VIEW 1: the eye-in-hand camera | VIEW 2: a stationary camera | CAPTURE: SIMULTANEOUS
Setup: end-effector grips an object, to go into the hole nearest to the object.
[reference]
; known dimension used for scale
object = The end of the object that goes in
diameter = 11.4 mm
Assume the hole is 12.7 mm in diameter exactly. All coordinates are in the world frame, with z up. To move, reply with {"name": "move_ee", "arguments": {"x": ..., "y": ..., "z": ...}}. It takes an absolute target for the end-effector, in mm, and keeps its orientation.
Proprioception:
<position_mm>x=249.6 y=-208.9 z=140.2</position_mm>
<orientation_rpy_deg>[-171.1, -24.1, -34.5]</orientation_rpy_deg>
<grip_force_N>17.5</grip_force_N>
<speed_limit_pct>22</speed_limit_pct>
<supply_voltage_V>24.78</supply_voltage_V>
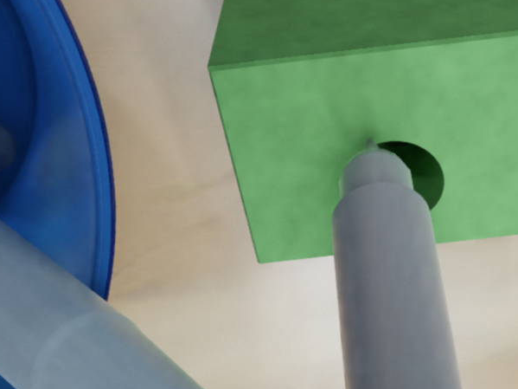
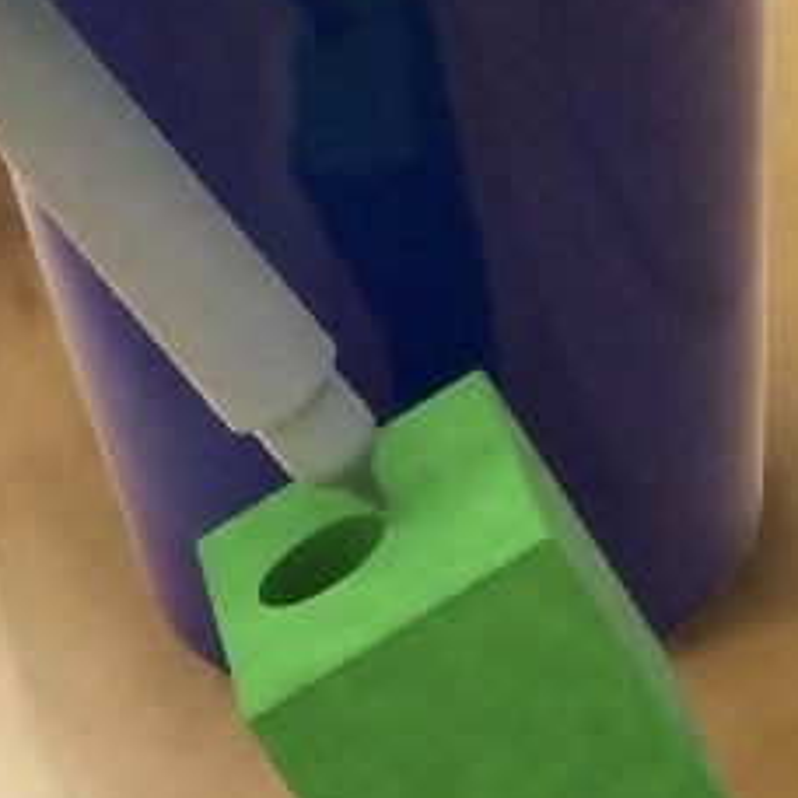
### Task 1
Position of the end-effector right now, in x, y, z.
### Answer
x=249.6 y=-208.9 z=140.2
